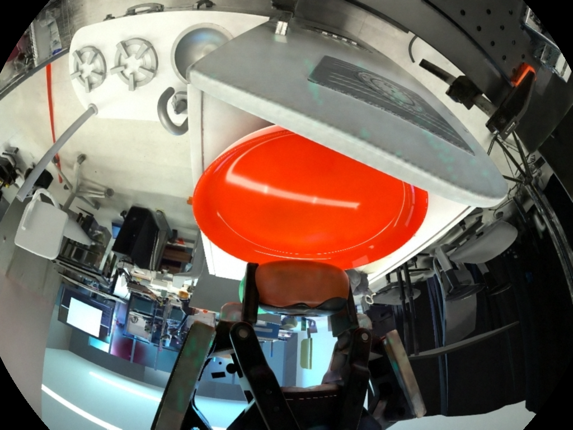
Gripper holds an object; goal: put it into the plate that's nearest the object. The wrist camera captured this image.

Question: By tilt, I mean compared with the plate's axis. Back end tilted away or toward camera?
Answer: away
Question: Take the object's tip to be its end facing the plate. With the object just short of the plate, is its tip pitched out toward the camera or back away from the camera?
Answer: Out toward the camera
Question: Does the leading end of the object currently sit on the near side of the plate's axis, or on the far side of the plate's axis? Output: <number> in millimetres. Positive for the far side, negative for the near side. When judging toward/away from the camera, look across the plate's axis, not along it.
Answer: -15.1
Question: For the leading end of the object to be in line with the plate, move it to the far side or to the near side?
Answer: Far side
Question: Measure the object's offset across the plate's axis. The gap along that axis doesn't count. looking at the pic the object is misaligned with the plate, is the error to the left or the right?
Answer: to the left
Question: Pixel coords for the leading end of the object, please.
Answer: (300,270)
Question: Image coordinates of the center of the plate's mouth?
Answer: (310,230)
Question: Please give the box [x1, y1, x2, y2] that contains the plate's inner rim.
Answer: [195, 131, 425, 272]
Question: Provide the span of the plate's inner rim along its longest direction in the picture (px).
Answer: 230 px
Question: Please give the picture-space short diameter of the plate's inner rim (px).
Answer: 141 px
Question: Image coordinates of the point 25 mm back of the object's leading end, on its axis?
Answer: (298,310)
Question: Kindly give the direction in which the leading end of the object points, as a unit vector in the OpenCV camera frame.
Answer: [0.08, -0.88, 0.47]
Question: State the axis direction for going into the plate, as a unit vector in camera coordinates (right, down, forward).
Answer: [0.04, -0.81, 0.59]
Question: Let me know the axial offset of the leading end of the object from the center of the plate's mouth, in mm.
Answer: 39.3 mm
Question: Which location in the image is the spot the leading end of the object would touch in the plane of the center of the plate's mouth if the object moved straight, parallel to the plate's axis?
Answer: (301,219)
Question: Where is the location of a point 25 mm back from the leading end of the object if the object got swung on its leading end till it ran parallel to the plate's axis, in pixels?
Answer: (299,309)
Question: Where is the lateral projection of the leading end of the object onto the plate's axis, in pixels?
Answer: (311,278)
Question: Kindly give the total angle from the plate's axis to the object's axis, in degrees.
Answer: 8°
